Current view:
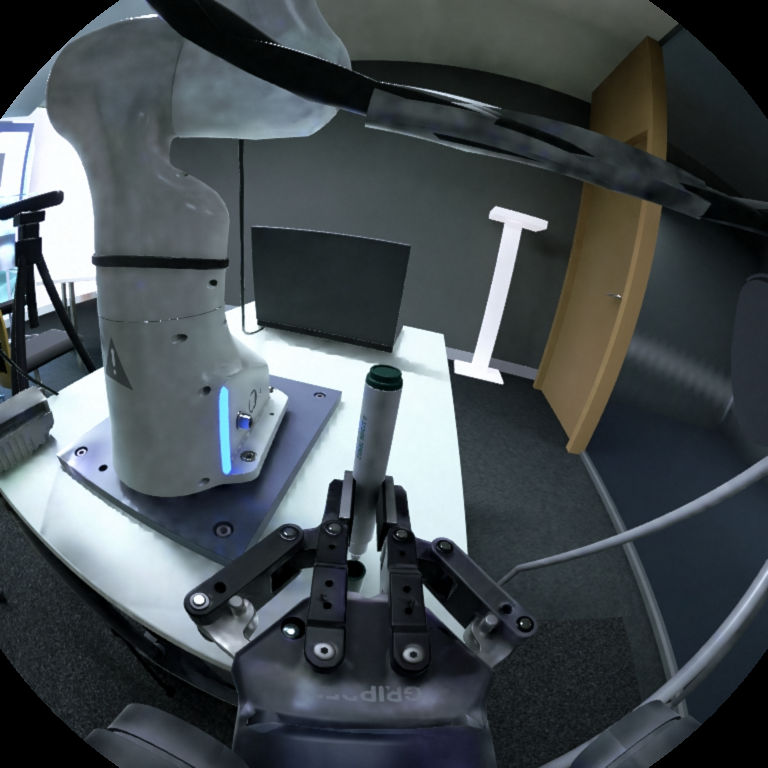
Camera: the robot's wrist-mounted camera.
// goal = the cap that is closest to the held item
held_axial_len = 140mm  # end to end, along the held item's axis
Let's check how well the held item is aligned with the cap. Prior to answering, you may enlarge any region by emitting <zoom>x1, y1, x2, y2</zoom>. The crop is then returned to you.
<zoom>320, 510, 420, 610</zoom>
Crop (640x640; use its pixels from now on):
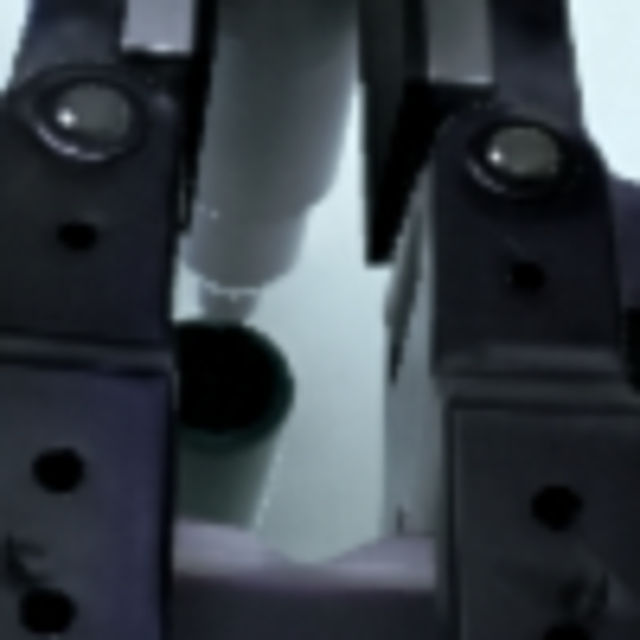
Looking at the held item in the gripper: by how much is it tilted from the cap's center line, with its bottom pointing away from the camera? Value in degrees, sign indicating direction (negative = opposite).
0
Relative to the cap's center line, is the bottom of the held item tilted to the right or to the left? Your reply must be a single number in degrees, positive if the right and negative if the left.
1
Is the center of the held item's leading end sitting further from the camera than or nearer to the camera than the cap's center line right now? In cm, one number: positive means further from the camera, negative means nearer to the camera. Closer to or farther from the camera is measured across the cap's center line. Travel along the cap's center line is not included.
0.61
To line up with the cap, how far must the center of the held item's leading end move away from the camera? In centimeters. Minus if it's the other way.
-0.61
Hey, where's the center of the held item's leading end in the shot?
(223, 317)
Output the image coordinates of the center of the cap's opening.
(214, 379)
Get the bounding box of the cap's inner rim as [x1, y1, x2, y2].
[148, 327, 279, 433]
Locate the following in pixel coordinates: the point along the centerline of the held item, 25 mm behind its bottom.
(246, 183)
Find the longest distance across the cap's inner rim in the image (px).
132
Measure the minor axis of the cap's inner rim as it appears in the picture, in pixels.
105
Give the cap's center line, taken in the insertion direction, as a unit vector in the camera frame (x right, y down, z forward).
[-0.16, 0.90, 0.41]
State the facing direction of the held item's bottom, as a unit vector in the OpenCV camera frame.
[-0.15, 0.90, 0.42]
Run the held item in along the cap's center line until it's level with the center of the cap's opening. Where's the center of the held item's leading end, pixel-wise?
(220, 334)
